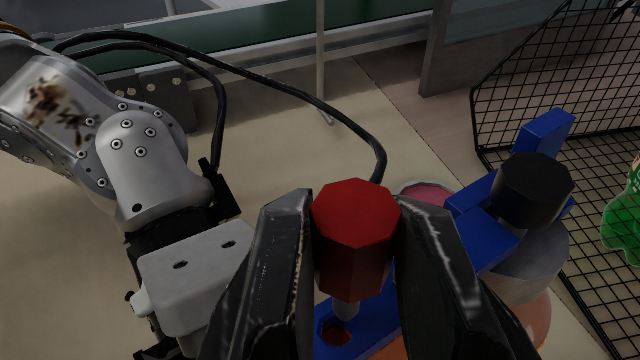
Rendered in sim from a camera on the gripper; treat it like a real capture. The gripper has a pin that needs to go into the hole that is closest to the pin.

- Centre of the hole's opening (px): (336,329)
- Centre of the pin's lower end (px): (344,314)
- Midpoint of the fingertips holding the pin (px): (350,203)
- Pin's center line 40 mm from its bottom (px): (355,215)
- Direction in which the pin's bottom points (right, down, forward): [-0.01, 0.70, 0.72]
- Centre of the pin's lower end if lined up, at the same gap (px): (337,320)
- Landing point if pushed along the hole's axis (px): (343,322)

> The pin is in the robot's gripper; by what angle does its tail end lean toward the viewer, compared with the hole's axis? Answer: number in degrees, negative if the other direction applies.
1

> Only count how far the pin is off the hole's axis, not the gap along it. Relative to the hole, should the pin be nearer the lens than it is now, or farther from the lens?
Nearer

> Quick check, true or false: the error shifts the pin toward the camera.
False

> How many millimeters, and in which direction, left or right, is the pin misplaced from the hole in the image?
2 mm, right

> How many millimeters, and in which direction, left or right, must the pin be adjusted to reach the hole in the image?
2 mm, left
